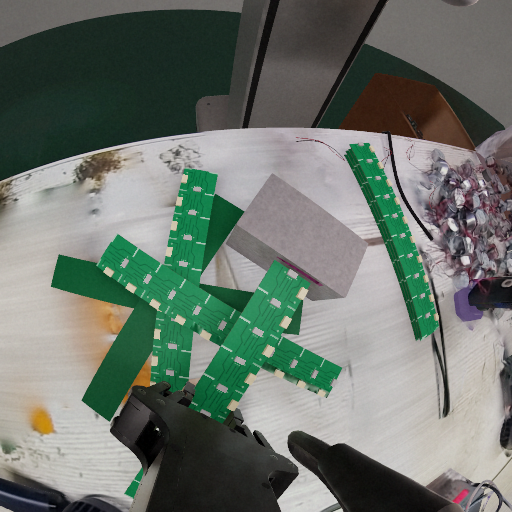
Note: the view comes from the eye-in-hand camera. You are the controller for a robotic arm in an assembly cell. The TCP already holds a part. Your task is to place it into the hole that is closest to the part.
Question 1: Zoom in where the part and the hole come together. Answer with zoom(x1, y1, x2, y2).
zoom(180, 230, 380, 430)
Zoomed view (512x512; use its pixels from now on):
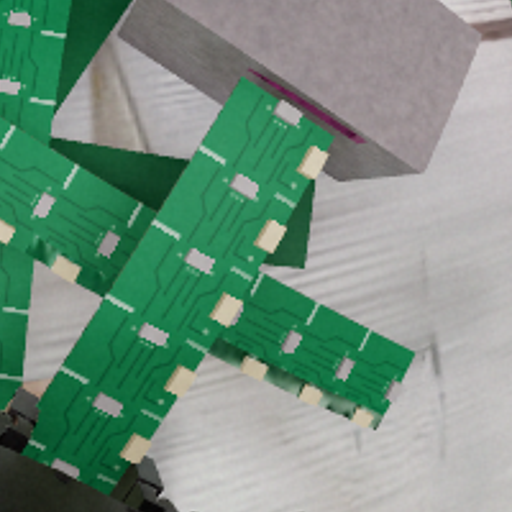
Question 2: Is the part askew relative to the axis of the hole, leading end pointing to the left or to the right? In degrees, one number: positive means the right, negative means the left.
1
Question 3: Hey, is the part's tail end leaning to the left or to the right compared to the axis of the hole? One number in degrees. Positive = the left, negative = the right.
1
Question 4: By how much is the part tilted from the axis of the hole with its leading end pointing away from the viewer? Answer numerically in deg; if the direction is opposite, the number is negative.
-4
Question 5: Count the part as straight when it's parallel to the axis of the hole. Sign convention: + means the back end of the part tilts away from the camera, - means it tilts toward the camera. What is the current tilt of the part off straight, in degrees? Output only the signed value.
+4
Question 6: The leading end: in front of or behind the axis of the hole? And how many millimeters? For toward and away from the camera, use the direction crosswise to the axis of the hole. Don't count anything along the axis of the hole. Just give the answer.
0.5 mm in front
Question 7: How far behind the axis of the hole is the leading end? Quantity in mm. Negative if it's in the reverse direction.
-0.5
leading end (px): (290, 106)
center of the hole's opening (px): (307, 105)
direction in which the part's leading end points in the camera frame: [0.52, -0.82, 0.23]
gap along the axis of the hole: 2.8 mm
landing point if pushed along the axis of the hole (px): (295, 97)
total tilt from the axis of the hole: 4 deg
